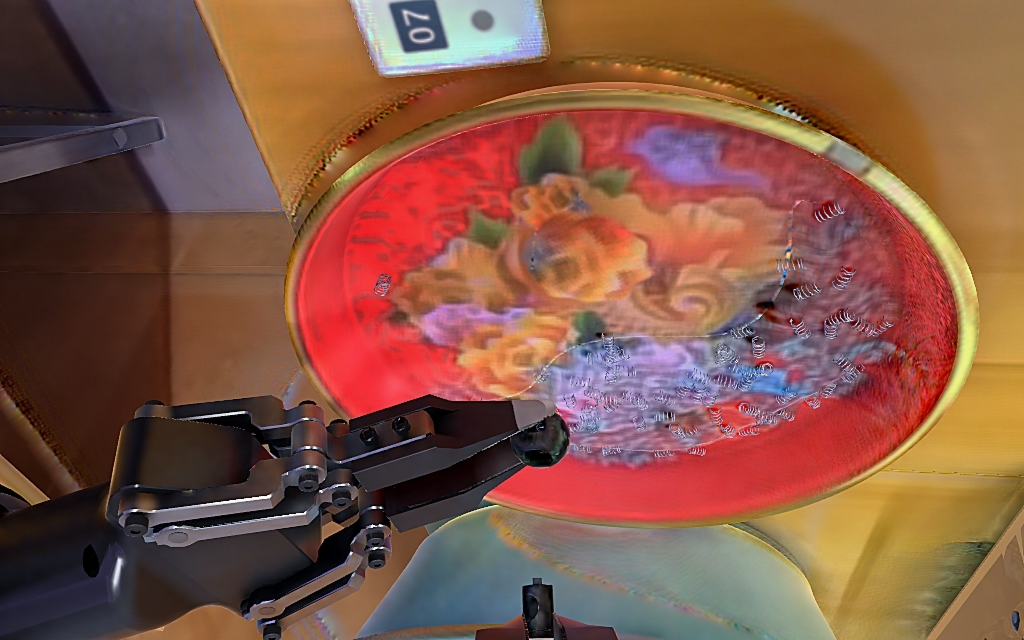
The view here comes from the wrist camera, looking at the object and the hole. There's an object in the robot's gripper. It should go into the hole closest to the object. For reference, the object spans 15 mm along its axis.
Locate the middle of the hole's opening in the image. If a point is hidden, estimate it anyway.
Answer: (537, 457)
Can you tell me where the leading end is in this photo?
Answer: (537, 578)
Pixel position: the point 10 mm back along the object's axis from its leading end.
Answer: (538, 617)
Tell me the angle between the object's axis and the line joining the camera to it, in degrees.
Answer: 82 degrees
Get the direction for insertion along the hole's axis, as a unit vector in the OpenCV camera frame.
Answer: [0.12, -0.76, 0.63]
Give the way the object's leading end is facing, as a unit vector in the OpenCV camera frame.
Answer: [-0.03, -0.90, 0.43]
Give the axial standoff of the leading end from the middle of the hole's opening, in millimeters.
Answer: 38 mm
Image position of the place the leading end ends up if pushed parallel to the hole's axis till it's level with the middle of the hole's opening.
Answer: (550, 455)
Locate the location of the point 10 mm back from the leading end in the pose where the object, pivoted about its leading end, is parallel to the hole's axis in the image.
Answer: (532, 615)
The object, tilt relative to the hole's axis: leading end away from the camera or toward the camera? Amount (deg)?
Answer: toward, 14 degrees
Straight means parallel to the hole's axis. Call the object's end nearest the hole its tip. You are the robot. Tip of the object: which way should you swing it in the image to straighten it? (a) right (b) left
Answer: a
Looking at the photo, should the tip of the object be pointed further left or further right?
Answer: It should be pointed further right.
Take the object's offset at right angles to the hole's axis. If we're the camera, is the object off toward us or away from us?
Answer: toward us
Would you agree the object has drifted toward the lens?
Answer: Yes
